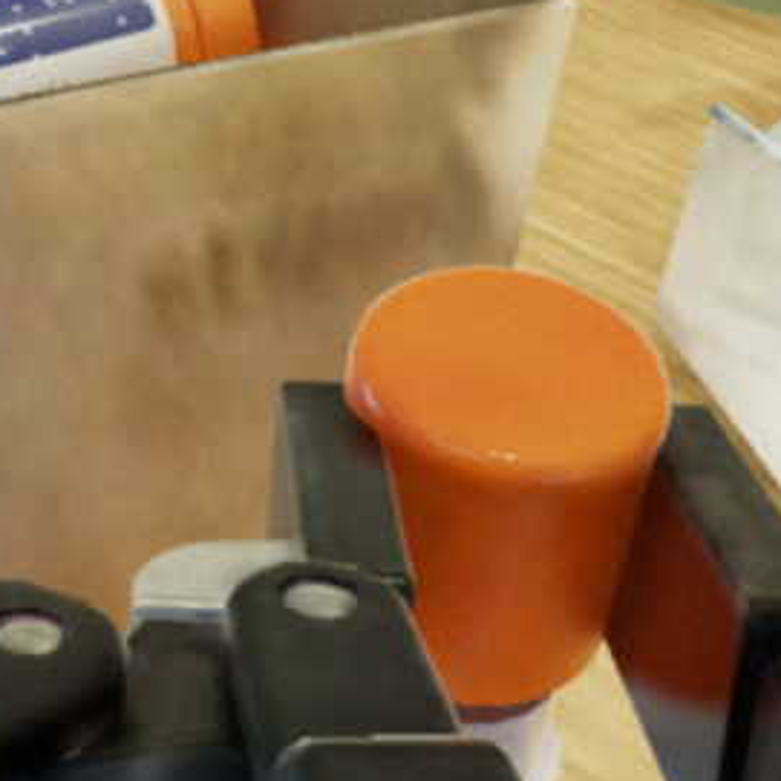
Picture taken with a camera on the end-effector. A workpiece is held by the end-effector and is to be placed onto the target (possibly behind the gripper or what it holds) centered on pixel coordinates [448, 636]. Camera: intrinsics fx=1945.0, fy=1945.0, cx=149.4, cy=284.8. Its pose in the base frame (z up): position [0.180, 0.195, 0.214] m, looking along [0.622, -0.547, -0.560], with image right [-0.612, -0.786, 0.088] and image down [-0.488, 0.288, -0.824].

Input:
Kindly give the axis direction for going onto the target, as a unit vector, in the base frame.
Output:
[0.00, 0.00, -1.00]
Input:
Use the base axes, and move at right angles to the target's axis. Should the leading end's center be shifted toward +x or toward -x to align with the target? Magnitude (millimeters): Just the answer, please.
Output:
0 mm
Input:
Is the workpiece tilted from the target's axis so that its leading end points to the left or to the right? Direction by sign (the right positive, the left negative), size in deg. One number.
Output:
0
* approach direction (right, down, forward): [-0.09, 0.82, 0.56]
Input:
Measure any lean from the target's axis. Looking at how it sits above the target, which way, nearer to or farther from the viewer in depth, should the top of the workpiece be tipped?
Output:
Away from the viewer
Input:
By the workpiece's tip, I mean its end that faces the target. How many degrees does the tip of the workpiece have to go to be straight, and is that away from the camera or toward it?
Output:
6°, toward the camera
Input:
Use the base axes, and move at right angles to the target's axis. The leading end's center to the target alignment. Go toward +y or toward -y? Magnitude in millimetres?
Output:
0 mm
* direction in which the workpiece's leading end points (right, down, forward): [-0.06, 0.77, 0.64]
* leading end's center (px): [459, 589]
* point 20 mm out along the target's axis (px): [489, 468]
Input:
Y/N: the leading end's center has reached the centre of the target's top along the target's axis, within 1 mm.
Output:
no
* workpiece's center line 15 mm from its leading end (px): [487, 472]
